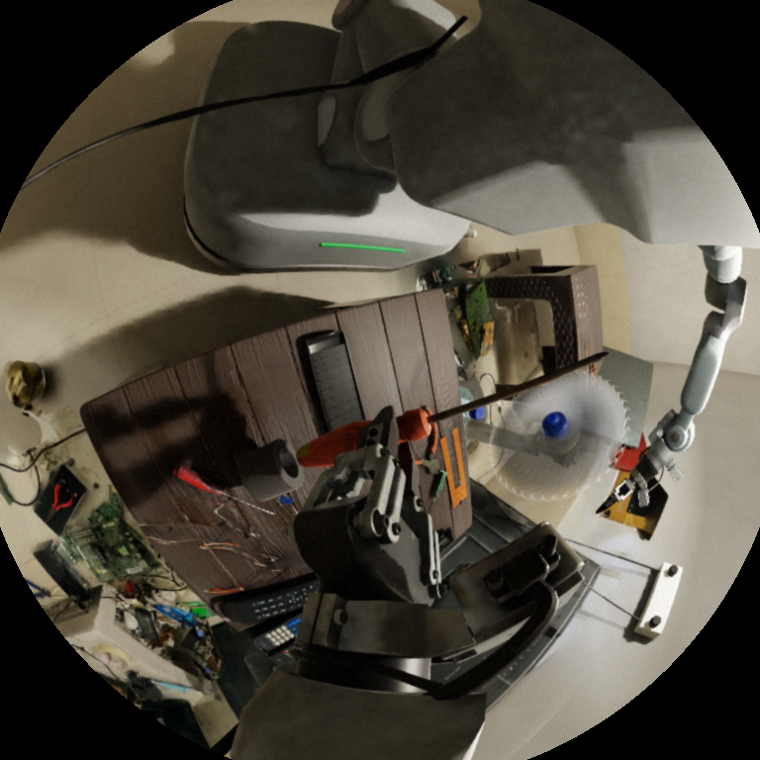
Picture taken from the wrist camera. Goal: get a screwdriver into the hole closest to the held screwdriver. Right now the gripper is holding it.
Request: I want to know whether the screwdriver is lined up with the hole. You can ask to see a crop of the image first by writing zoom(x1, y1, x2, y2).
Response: zoom(250, 380, 380, 510)
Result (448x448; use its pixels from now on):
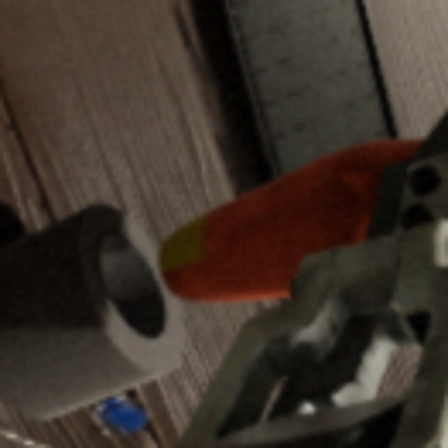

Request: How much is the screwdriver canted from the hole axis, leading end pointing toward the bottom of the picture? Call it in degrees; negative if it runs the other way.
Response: -7

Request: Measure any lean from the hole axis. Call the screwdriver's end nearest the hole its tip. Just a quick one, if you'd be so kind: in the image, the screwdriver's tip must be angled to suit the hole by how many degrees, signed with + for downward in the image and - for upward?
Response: +7°

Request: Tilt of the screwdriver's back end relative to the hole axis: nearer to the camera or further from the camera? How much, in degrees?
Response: 12 deg nearer

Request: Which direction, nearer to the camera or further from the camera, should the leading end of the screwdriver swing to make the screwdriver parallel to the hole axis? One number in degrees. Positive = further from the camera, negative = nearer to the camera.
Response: -12

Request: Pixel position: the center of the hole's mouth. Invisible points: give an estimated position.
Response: [134, 287]

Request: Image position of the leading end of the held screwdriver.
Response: [171, 269]

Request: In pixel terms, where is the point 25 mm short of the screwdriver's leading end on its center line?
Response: [256, 246]

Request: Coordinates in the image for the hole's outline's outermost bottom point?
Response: [158, 337]

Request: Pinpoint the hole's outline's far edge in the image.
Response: [156, 277]

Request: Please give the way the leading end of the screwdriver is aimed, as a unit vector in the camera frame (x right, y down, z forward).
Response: [-0.90, 0.34, 0.27]

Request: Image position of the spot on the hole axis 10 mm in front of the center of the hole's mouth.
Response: [167, 272]

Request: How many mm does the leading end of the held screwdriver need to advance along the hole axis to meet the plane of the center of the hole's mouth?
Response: 12.1 mm

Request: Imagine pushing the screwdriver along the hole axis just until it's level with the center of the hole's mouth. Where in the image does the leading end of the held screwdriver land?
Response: [131, 287]

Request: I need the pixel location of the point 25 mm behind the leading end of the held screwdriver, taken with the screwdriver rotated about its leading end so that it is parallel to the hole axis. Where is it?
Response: [260, 230]

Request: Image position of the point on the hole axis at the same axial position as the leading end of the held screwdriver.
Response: [174, 269]
